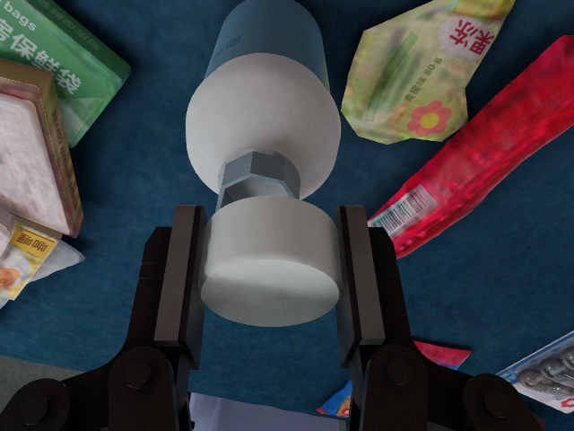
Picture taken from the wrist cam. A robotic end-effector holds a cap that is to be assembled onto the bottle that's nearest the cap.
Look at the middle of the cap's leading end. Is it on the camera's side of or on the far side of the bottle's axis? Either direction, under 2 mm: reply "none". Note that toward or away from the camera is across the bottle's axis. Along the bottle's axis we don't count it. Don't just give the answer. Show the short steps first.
Leading end at (271, 239), bottle at (257, 207)
Gap along the axis ≈ 35.5 mm
Pushed straight on, it lands at (275, 165)
Its miss has a component of 43.2 px towards the camera
Scale that way ≈ 2.31 px/mm
Offset = 43.2 / 2.31 = 18.7 mm
So: Camera's side
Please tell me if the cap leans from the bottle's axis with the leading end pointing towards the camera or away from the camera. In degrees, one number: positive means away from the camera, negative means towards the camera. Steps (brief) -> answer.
If it were straight, the cap would be seen about 44° from end-on
It's seen about 54° from end-on
Its back end leans 54 - 44 = 10° away from the camera, so its leading end points towards the camera
So: -10
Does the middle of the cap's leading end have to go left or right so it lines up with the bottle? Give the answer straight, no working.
Left
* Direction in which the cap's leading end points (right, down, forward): [0.00, -0.78, 0.63]
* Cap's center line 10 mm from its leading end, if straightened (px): (270, 266)
